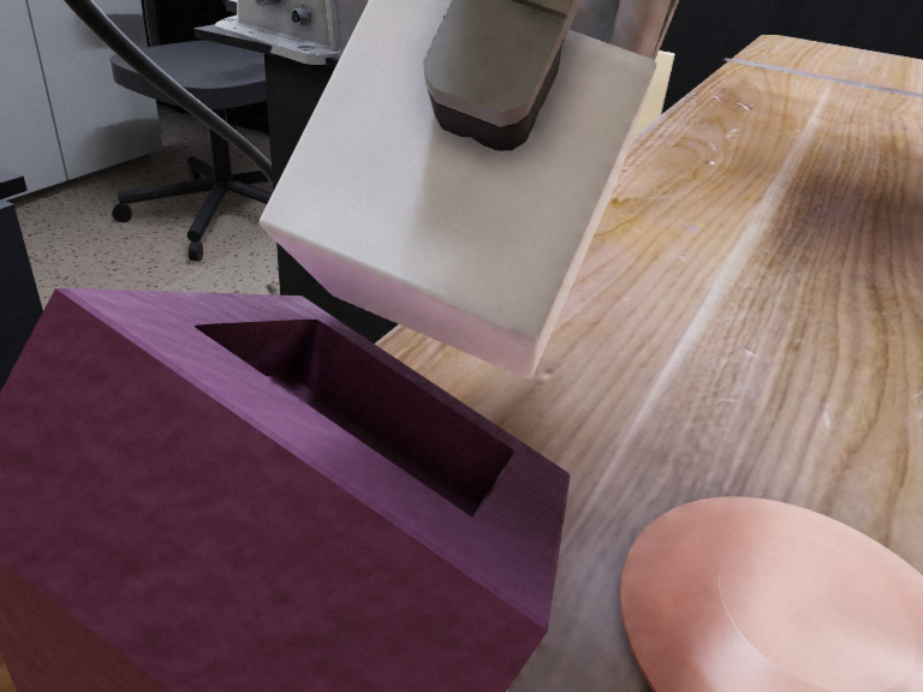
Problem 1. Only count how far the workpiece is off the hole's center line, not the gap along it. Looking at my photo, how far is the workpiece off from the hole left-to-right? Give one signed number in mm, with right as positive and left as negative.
-3 mm
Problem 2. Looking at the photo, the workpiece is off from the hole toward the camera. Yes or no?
No
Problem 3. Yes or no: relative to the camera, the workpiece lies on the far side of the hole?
Yes
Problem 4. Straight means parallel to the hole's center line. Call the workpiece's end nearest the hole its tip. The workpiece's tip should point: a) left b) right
a
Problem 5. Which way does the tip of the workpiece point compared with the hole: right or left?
Right
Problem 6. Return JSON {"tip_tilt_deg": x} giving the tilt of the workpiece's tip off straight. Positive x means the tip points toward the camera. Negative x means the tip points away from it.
{"tip_tilt_deg": 16}
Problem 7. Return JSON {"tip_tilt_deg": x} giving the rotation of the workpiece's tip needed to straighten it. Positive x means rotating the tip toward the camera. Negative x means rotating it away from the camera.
{"tip_tilt_deg": -16}
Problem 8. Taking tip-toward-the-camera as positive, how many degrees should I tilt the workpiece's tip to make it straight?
-16 degrees
